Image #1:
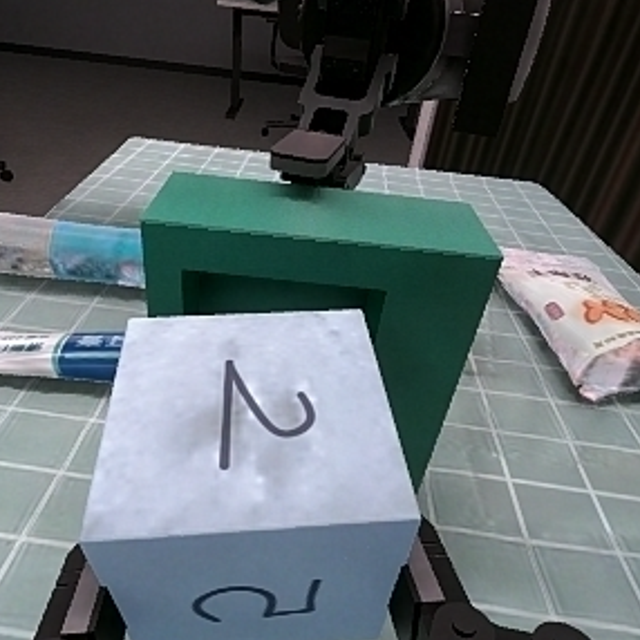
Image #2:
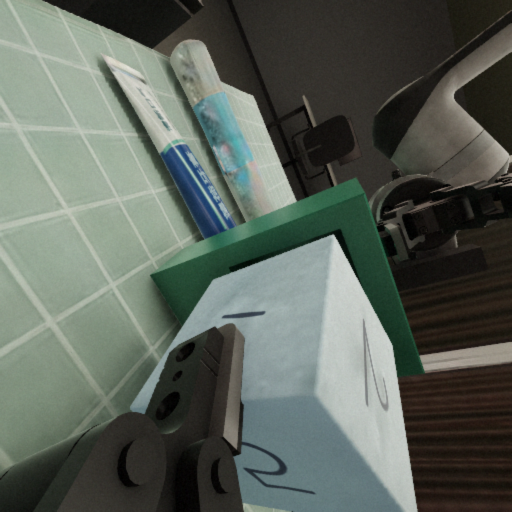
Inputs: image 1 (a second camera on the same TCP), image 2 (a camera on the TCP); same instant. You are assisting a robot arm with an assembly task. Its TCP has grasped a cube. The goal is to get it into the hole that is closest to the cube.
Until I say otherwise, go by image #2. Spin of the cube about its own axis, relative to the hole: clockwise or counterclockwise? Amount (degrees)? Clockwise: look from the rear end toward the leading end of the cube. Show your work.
Across its leading end, its midline runs from [247, 323] to [366, 294]
Matched to the hole, that would run from [244, 320] to [368, 299]
So it's rolled about 5° counterclockwise
=> 5° counterclockwise

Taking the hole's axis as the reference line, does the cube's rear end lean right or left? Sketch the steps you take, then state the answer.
Leading end at [299, 310]
50 mm back along its center line: [279, 405]
If it were straight, that would be at [285, 392]
The difference has a component of 4.5 px left
At about 2.8 px/mm, that's 4.5 / 2.8 = 1.6 mm
Its rear end leans asin(1.6 / 50) = 2° that way, so its leading end points right
=> left

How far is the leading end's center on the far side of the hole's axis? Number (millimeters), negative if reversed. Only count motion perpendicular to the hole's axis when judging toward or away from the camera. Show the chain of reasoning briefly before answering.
Image #2: leading end at [299, 310], hole at [302, 300]
Image #1: leading end at [251, 391], hole at [276, 361]
Let g be the gap along the axis, d the offset away from image #2's camera, and s the offset to the right in image #2
s ≈ -0.9 mm
In image #2 it looks 5.8 mm out along the axis: 0.55 g + 0.83 d = 5.8
In image #1 it looks -7.6 mm across the axis (right is positive): 0.87 d + 0.49 s = -7.6
Solving: g = 23.0 mm, d = -8.2 mm
=> -8.2

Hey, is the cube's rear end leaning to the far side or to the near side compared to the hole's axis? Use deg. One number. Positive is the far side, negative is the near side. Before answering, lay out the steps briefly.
Leading end at [299, 310]
50 mm back along its center line: [279, 405]
If it were straight, that would be at [285, 392]
The difference has a component of 15.6 px to the far side
At about 1.87 px/mm, that's 15.6 / 1.87 = 8.3 mm
Its rear end leans asin(8.3 / 50) = 10° that way, so its leading end points to the near side
=> 10
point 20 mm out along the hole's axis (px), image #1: [273, 395]
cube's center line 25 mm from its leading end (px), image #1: [253, 451]
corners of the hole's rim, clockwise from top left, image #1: [181, 269], [386, 290], [353, 435], [186, 419]
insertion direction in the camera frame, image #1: [0.04, -0.59, 0.81]
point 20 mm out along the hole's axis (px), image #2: [299, 320]
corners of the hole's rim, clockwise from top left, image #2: [228, 267], [340, 228], [380, 334], [274, 354]
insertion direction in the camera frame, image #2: [0.24, -0.41, 0.88]
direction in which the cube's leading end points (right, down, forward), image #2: [0.28, -0.55, 0.79]
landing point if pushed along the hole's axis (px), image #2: [303, 288]
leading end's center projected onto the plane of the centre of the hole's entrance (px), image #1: [257, 352]

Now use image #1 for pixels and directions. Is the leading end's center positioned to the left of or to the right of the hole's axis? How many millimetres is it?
7.7 mm left

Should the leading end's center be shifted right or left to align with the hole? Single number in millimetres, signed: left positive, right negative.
-7.7
